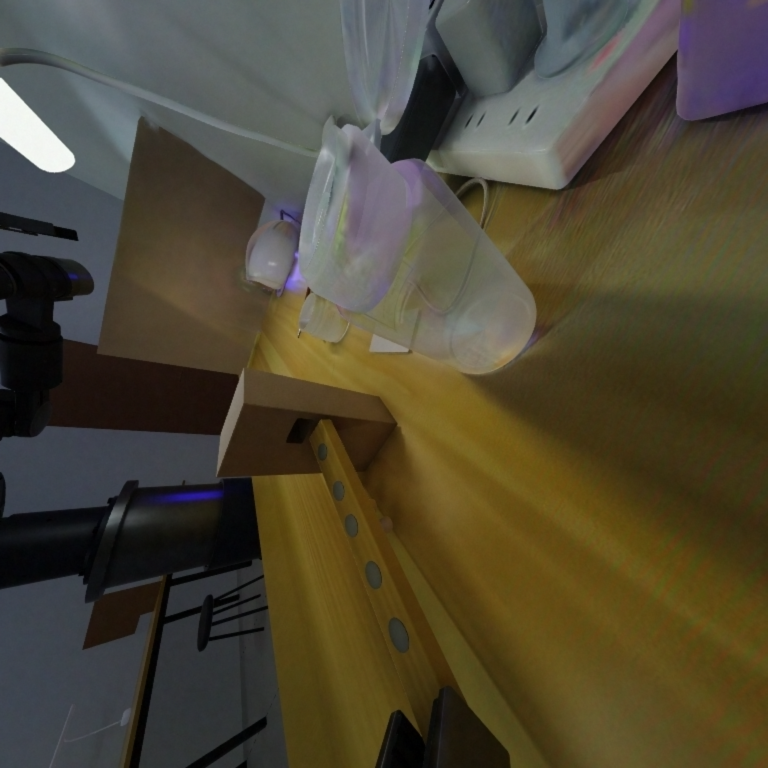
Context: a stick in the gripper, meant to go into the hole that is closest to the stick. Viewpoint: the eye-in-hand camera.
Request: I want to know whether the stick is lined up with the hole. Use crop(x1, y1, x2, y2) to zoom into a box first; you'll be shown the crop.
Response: crop(230, 380, 400, 550)
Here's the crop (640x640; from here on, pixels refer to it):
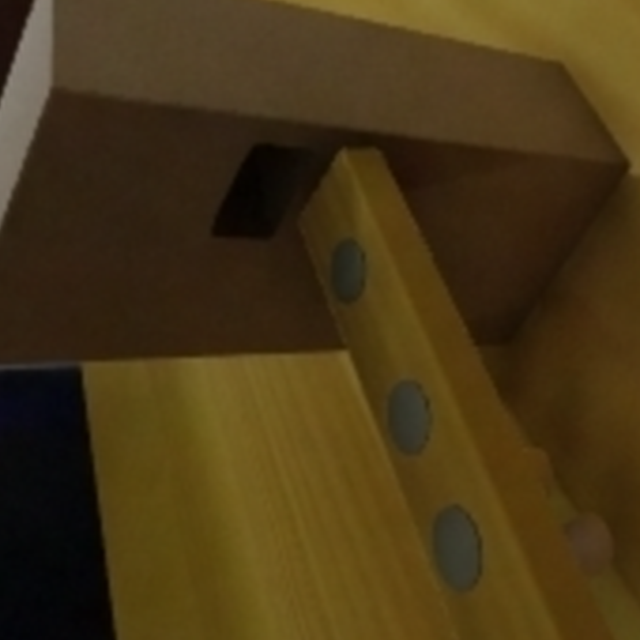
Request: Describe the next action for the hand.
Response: Tilt the stick's rear end 4.3° left and 7.6° toward the camera, pivoting on its leading end. Shift the stick 12 mm left. Then slide it straight in.
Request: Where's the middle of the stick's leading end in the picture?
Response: (338, 184)
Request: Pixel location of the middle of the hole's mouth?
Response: (262, 193)
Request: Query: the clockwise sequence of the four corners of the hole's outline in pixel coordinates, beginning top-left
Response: (251, 142), (318, 149), (271, 239), (206, 236)
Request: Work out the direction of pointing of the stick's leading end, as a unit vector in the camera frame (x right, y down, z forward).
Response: [-0.49, -0.64, 0.59]
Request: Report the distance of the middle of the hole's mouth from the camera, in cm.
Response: 15.7 cm
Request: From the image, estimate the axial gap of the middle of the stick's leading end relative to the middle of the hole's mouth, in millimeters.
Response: 3
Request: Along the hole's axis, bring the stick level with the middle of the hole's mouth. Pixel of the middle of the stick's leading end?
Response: (334, 172)
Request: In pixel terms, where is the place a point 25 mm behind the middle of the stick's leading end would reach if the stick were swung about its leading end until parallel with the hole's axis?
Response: (376, 301)
